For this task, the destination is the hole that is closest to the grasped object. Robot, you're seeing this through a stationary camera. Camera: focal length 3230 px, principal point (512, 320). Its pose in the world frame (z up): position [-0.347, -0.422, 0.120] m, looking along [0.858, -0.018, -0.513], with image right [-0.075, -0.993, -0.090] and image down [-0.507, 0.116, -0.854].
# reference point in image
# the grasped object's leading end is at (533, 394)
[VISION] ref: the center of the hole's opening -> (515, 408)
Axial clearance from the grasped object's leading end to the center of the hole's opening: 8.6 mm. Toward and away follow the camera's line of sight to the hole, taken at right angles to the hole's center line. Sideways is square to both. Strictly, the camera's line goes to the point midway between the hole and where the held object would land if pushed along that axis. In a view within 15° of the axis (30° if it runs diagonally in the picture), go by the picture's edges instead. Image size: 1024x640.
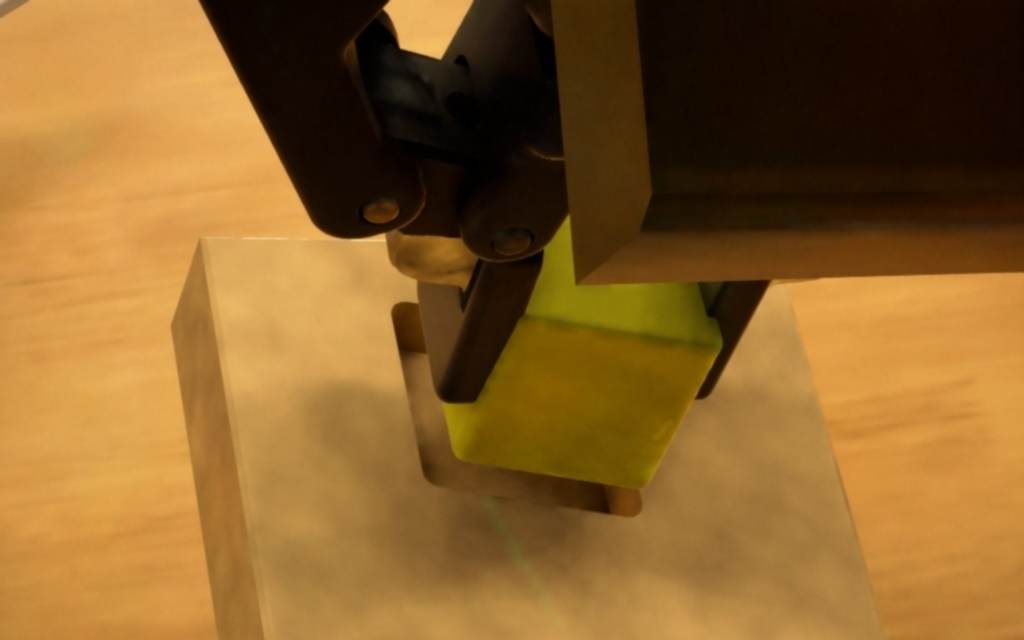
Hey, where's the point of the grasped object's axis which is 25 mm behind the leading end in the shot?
(582, 287)
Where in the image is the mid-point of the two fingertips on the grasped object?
(559, 345)
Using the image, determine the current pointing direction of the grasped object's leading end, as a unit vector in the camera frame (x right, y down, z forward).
[-0.26, 0.59, 0.77]
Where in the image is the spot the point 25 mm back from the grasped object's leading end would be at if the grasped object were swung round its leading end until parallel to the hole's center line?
(585, 289)
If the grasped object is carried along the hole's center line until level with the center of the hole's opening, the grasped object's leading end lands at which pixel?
(516, 427)
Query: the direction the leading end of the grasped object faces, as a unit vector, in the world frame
[0.38, 0.31, -0.87]
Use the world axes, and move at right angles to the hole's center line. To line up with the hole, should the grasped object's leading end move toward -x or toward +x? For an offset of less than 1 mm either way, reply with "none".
+x
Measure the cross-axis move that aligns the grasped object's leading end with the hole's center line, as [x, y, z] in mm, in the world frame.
[3.1, -0.2, 1.3]
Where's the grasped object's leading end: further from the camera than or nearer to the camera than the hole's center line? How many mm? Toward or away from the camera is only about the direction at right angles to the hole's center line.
Nearer, 3 mm
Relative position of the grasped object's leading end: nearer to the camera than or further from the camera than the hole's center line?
Nearer
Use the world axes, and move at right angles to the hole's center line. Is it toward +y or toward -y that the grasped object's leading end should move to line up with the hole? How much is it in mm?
0 mm
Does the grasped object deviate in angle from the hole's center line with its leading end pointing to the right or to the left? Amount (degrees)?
Right, 1.0°
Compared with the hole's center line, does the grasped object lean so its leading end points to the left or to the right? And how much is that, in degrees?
Right, 1.0°
